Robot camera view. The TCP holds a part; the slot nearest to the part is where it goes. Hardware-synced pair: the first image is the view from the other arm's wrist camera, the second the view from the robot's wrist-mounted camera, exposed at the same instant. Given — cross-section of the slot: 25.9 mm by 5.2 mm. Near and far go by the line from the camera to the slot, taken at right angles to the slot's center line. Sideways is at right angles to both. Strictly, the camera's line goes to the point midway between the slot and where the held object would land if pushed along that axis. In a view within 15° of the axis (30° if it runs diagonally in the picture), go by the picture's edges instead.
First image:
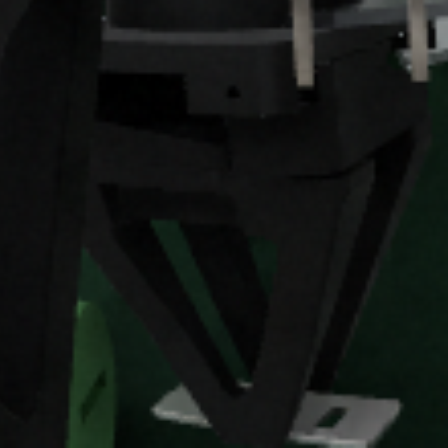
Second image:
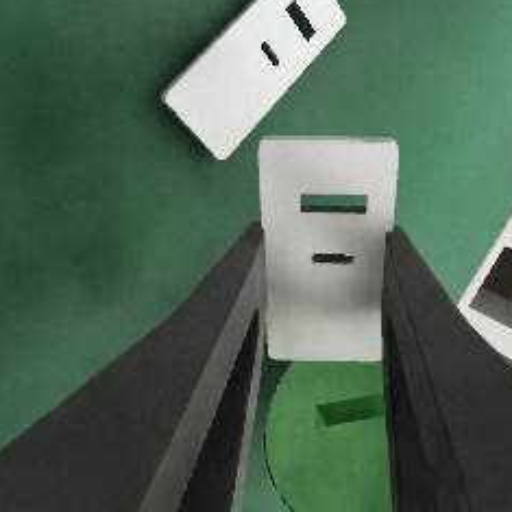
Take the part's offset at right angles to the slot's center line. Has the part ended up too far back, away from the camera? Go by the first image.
Yes
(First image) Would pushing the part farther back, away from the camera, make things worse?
Yes
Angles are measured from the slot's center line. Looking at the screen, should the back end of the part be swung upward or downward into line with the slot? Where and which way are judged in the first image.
upward
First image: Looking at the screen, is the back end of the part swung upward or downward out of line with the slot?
downward
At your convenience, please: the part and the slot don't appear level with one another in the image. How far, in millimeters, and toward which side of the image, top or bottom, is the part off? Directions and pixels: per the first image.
Toward the top, 1.8 mm
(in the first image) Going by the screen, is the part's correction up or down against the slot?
The correction is down on the screen.
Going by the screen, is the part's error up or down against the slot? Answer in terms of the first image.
The error is up on the screen.
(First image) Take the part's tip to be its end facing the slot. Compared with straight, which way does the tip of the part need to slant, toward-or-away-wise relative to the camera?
Toward the camera
